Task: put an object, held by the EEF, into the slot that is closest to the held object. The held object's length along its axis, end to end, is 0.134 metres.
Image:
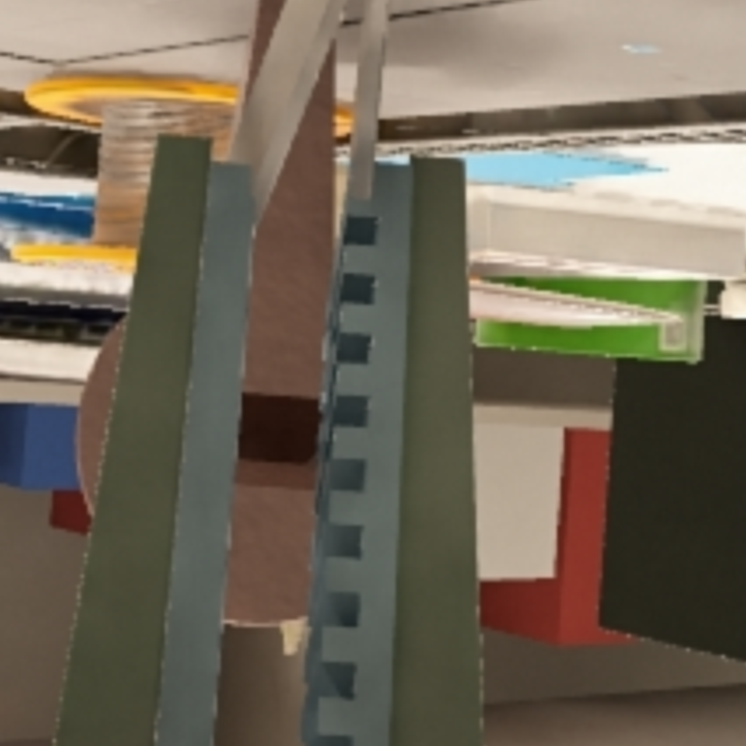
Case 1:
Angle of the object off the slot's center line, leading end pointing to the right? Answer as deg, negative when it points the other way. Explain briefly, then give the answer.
Leading end at (247, 415)
50 mm back along its center line: (282, 274)
If it were straight, that would be at (274, 445)
The difference has a component of 9.0 px to the right
At about 12.69 px/mm, that's 9.0 / 12.69 = 0.7 mm
Its back end leans asin(0.7 / 50) = 1° that way, so its leading end points to the left
=> -1
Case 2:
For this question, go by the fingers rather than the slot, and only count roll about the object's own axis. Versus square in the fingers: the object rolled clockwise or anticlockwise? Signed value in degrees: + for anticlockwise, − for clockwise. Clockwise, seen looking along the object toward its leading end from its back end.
+1
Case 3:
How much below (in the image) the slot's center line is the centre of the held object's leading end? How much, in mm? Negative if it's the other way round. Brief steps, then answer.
Leading end at (247, 415), slot at (262, 440)
Gap along the axis ≈ 3.1 mm
Pushed straight in, it lands at (246, 414)
Its miss has a component of 26.0 px toward the top of the picture
Scale that way ≈ 9.39 px/mm
Offset = 26.0 / 9.39 = 2.8 mm
=> -2.8
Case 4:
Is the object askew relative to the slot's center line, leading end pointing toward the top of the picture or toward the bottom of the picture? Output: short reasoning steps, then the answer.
Leading end at (247, 415)
50 mm back along its center line: (282, 274)
If it were straight, that would be at (274, 445)
The difference has a component of 170.3 px toward the top of the picture
At about 12.73 px/mm, that's 170.3 / 12.73 = 13.4 mm
Its back end leans asin(13.4 / 50) = 16° that way, so its leading end points toward the bottom of the picture
=> down
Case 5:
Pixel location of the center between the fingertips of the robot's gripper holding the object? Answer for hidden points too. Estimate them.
(301, 240)
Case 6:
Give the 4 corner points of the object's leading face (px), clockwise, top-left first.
(157, 405), (337, 418), (336, 426), (156, 412)
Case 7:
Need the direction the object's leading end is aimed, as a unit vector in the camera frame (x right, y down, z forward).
[-0.09, 0.31, 0.95]
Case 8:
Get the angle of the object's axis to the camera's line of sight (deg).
13°
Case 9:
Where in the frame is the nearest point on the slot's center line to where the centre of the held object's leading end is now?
(263, 441)
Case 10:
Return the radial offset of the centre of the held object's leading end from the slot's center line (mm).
3.3 mm
